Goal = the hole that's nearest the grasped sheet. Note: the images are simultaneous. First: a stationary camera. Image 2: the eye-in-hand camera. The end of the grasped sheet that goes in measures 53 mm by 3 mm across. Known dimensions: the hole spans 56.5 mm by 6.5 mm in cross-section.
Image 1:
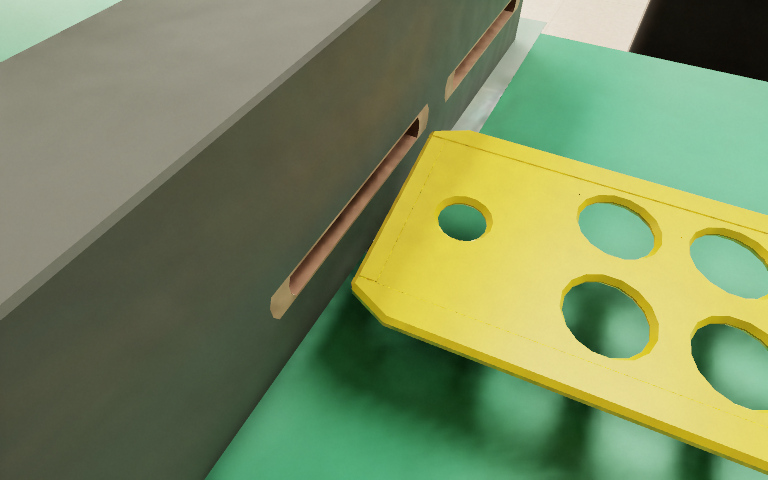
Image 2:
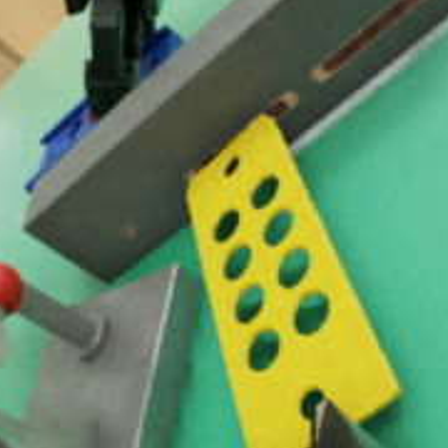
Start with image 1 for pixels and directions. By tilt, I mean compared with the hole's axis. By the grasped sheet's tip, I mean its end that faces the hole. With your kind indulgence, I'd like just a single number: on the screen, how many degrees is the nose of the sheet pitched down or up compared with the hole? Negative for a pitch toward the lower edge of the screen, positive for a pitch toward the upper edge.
-2.2°
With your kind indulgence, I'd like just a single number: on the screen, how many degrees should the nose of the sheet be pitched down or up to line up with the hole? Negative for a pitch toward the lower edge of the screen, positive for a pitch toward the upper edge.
+2.2°
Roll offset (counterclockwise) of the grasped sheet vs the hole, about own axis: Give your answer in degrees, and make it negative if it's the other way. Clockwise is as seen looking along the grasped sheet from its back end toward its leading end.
0.3
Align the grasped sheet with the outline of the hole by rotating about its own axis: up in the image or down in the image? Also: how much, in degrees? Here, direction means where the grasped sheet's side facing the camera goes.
Up, 0.3°
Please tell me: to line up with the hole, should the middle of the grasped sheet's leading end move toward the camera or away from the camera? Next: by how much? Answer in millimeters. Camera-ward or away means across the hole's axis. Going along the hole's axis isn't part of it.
Away, 6.9 mm
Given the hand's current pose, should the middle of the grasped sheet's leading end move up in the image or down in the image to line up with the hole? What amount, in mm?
Down, 1.4 mm
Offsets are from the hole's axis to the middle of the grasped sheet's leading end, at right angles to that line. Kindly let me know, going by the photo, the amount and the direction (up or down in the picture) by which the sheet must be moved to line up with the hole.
Down, 1.4 mm
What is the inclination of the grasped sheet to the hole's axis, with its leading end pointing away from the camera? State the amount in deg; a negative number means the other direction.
-7.1
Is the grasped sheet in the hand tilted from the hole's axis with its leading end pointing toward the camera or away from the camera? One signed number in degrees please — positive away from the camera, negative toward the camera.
-7.1
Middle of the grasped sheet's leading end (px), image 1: (395, 200)
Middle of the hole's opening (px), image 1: (364, 195)
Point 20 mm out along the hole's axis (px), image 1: (447, 226)
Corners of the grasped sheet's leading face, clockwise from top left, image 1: (432, 126), (431, 136), (347, 296), (347, 287)
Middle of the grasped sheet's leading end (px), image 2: (226, 149)
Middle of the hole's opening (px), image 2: (240, 140)
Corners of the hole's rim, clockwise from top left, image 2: (192, 171), (281, 98), (291, 106), (202, 178)
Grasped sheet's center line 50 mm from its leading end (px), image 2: (250, 222)
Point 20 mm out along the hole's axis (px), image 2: (243, 166)
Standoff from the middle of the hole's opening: 9.6 mm
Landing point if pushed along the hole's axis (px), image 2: (225, 136)
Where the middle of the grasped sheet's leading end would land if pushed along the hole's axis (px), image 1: (354, 184)
